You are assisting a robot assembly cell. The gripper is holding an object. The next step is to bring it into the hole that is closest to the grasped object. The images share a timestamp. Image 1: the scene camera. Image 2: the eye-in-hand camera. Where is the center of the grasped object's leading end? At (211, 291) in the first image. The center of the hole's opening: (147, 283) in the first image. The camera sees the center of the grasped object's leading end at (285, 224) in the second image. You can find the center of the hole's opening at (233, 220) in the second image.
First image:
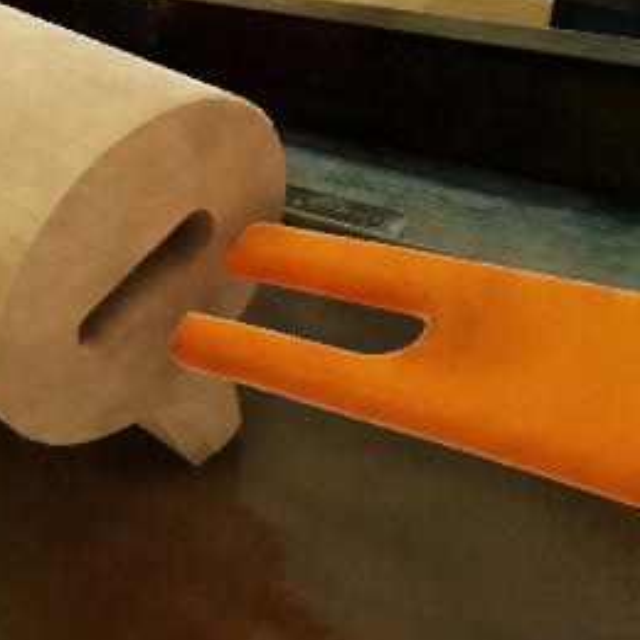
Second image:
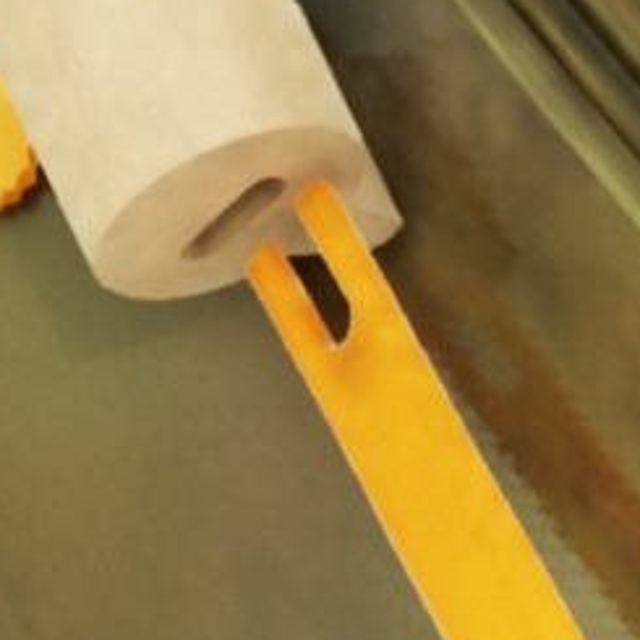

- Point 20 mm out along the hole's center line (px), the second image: (287, 332)
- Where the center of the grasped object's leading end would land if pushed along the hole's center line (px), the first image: (187, 278)
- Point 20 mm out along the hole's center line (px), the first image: (294, 369)
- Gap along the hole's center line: 4 mm

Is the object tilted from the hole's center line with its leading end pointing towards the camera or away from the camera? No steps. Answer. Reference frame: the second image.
Away

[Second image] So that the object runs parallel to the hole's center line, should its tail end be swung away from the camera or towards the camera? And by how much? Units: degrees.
Away, 15°
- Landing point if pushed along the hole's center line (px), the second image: (276, 204)

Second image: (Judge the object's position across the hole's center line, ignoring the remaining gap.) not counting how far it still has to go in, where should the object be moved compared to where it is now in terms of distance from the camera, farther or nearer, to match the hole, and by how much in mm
nearer, 2 mm

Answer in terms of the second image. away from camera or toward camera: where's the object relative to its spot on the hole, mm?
away from camera, 2 mm
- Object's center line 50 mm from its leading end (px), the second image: (423, 471)
